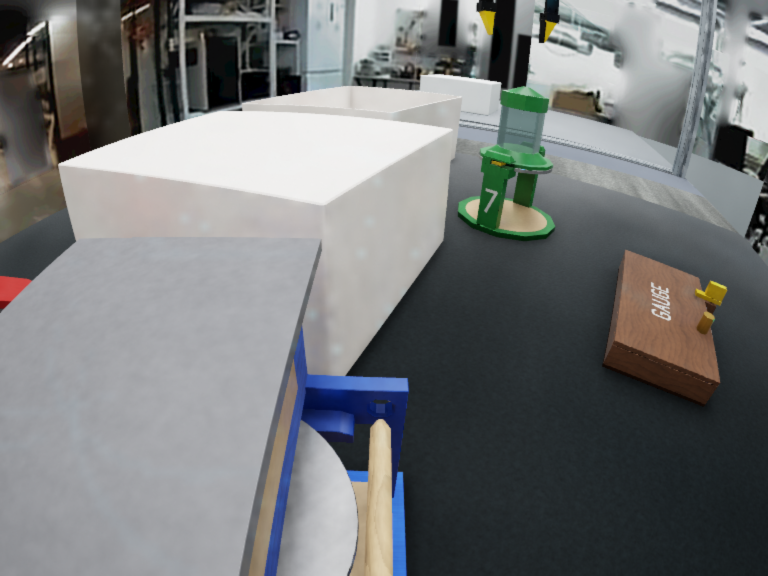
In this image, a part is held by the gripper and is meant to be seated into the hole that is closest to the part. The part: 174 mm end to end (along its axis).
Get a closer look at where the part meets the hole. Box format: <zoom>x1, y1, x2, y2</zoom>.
<zoom>300, 370, 440, 510</zoom>
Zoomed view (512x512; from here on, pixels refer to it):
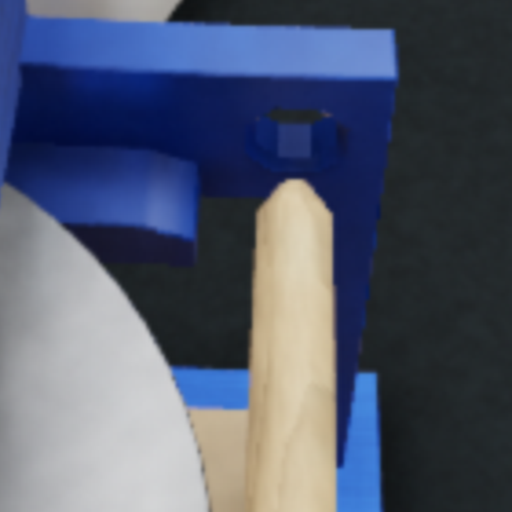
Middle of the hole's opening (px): (296, 140)
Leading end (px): (294, 189)
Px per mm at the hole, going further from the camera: 5.3
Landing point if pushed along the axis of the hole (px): (294, 131)
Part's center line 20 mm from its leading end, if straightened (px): (293, 342)
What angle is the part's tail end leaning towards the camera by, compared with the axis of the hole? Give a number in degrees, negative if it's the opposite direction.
12
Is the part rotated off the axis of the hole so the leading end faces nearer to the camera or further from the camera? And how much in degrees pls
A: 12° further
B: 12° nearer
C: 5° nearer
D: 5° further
A
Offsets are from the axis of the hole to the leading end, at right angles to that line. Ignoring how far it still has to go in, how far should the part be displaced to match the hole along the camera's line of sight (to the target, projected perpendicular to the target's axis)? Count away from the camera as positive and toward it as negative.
+2 mm
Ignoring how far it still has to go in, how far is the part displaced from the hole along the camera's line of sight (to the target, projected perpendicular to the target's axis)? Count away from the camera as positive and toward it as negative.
-2 mm
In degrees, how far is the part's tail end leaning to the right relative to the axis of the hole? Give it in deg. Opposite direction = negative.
0
